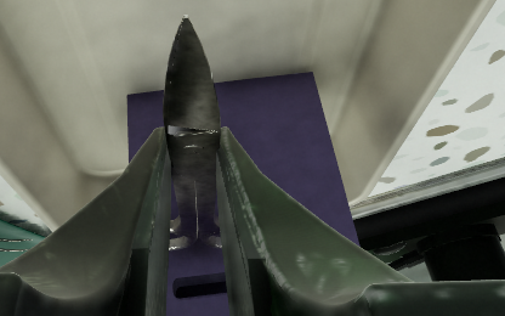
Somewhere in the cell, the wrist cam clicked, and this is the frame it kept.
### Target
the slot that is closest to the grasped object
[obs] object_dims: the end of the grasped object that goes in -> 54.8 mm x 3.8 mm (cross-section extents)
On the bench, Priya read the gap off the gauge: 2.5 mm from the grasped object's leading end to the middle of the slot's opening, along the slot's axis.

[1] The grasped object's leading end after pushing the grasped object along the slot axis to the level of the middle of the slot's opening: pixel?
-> (199, 248)
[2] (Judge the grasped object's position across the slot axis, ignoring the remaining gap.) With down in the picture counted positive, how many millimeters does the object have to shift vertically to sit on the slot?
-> 10.8 mm
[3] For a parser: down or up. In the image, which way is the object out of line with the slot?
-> up
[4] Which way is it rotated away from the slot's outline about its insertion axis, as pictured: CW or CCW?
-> CW
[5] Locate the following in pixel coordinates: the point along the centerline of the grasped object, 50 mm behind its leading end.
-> (196, 201)
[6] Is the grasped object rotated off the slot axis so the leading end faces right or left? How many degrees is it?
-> Left, 1 degree
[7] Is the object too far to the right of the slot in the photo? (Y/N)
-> N
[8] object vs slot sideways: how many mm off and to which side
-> 19.3 mm, left
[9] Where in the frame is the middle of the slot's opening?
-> (252, 279)
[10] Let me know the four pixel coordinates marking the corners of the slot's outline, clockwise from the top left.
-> (172, 278), (328, 259), (333, 279), (173, 299)
